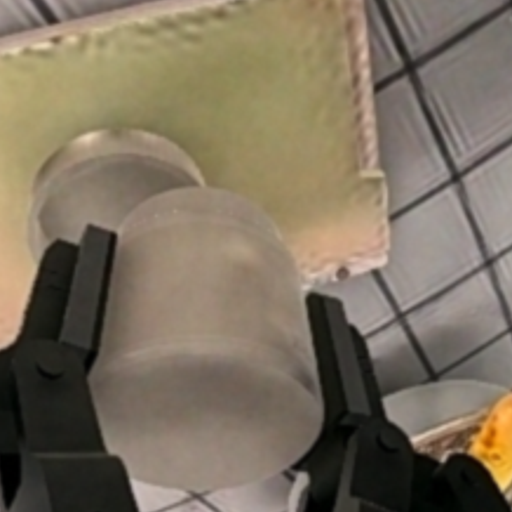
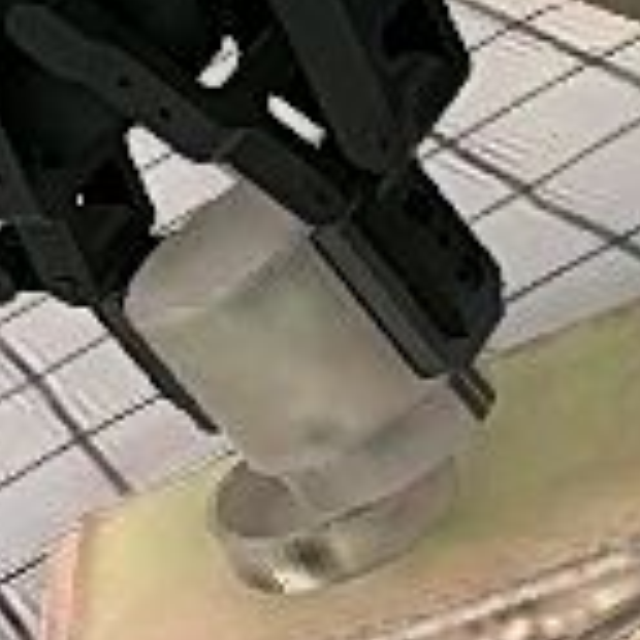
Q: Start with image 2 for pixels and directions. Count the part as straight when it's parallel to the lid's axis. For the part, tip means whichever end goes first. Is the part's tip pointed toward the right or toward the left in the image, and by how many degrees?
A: Toward the right, 10°

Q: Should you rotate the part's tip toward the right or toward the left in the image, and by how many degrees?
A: Toward the left, 10°

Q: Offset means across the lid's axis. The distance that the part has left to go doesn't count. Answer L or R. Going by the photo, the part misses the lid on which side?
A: R

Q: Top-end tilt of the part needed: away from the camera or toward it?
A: The top end needs tilting 3° toward the camera.

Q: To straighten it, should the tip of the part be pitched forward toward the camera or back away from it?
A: The tip should be pitched back away from the camera.

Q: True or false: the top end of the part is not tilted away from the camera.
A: False

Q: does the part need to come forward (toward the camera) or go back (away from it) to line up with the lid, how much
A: back, 11 mm

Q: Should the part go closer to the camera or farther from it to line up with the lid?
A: Farther

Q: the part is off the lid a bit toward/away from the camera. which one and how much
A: toward, 11 mm
